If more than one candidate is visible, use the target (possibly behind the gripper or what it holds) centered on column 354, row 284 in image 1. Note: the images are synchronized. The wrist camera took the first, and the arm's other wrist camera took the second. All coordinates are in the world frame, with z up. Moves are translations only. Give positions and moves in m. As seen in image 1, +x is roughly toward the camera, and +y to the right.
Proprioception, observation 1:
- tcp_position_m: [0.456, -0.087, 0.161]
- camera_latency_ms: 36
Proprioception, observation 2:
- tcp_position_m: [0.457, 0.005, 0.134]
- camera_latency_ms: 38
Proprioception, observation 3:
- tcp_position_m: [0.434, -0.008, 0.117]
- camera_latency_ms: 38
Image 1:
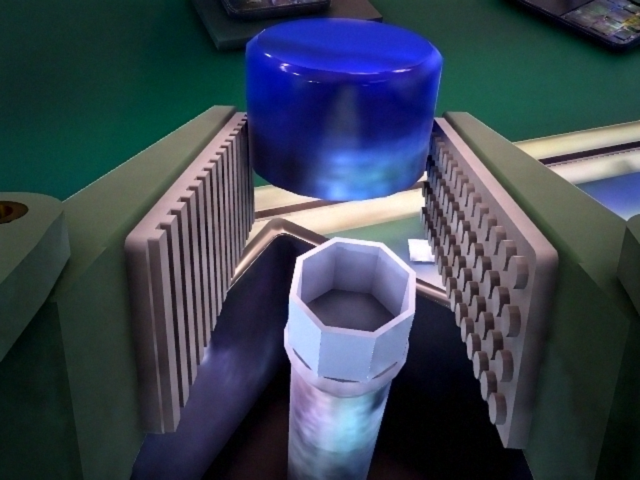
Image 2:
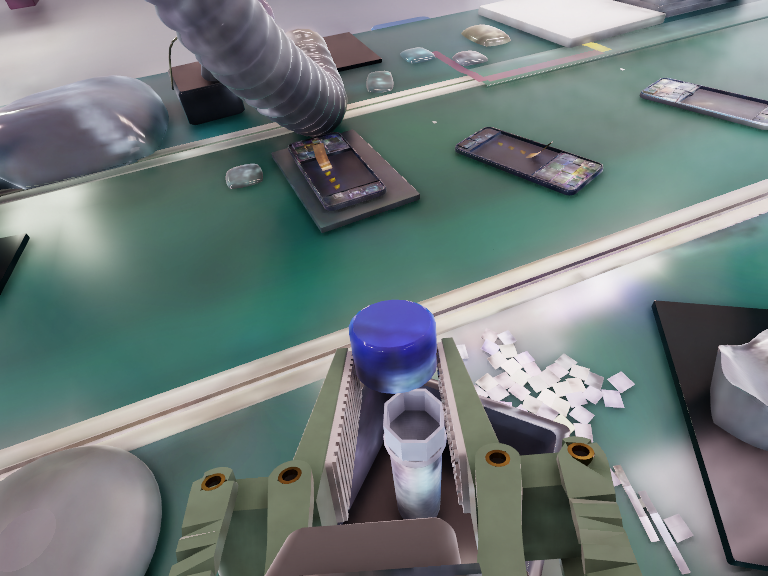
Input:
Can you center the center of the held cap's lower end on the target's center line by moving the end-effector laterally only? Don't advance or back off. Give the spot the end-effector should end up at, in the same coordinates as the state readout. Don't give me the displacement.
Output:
[0.442, -0.003, 0.117]

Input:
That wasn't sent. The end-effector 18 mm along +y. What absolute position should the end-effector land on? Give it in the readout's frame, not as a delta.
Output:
[0.434, 0.010, 0.117]

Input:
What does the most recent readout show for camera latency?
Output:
38 ms

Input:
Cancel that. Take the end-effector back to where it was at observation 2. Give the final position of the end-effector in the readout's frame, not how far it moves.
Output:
[0.457, 0.005, 0.134]
